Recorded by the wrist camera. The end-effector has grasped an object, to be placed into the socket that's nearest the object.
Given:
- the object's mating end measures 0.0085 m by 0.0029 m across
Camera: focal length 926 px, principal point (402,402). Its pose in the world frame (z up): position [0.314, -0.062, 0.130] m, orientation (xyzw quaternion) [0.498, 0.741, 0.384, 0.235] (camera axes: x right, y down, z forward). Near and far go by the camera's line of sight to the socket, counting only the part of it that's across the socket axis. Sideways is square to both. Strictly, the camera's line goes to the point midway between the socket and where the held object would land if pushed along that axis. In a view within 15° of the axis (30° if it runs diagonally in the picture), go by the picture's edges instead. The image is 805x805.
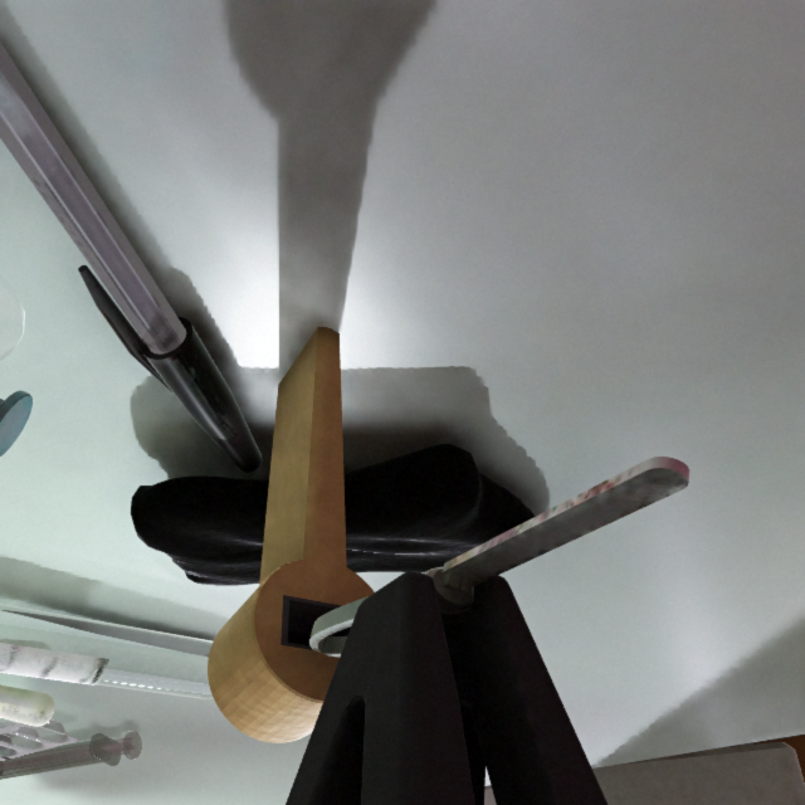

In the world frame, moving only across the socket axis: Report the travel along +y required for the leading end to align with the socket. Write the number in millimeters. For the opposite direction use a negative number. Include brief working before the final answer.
Move toward the bottom of the picture ≈ -2.0 mm, along [0.06, 0.71, 0.70]
Move to the far side ≈ 5.9 mm, along [0.06, 0.69, -0.72]
y: -2.0 × 0.71 + 5.9 × 0.69 = 2.7 mm
=> 2.7
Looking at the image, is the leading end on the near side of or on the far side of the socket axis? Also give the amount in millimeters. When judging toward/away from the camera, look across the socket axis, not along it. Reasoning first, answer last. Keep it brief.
Leading end at (323,644), socket at (324,626)
Gap along the axis ≈ 5.8 mm
Pushed straight in, it lands at (309,656)
Its miss has a component of 30.8 px to the near side
Scale that way ≈ 5.25 px/mm
Offset = 30.8 / 5.25 = 5.9 mm
=> Near side, 5.9 mm
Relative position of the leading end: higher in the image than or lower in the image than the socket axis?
Lower
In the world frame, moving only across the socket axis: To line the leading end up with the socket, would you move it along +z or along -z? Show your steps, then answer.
Move toward the bottom of the picture ≈ -2.0 mm, along [0.06, 0.71, 0.70]
Move to the far side ≈ 5.9 mm, along [0.06, 0.69, -0.72]
z: -2.0 × 0.7 + 5.9 × -0.72 = -5.6 mm
=> -z
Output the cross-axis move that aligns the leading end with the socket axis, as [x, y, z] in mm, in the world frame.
[0.2, 2.6, -5.6]
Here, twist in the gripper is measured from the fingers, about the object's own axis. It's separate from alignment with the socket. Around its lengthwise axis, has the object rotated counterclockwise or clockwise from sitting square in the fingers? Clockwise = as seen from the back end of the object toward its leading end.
Clockwise
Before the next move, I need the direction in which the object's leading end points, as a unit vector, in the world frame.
[0.98, -0.06, -0.18]
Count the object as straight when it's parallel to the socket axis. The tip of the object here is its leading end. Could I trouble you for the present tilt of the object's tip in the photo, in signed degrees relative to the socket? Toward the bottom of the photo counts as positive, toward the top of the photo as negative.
-6°
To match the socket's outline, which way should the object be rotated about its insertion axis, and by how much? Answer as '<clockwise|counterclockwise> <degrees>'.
counterclockwise 12
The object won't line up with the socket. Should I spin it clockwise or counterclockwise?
Spin it 12° counterclockwise.
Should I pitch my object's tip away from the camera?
No.
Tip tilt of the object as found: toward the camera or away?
As found, the tip is tilted 8° away from the camera.
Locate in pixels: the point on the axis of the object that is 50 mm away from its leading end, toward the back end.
(487,565)
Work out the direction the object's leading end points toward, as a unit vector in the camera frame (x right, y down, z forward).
[-0.45, 0.39, 0.80]
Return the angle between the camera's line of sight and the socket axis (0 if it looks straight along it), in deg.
33°
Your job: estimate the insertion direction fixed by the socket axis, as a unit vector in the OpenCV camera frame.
[-0.47, 0.54, 0.70]
